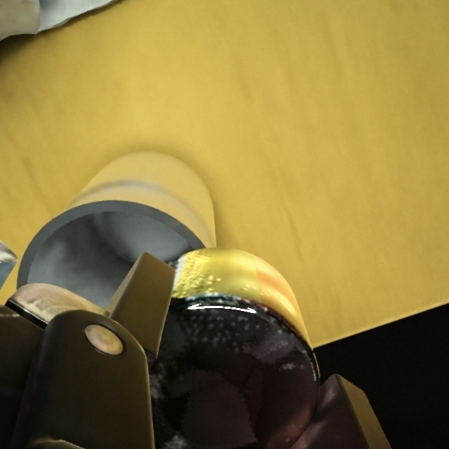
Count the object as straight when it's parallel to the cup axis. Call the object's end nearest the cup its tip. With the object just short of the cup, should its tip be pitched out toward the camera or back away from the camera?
Out toward the camera

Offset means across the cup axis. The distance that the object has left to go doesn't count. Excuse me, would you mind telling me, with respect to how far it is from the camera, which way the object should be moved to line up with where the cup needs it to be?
Farther from the camera

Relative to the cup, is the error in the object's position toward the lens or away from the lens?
Toward the lens

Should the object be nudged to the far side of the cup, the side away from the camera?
Yes

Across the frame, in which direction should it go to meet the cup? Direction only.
left

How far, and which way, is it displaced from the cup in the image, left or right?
25.7 mm right

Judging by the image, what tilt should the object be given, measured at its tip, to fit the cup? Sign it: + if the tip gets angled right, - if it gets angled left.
-2°
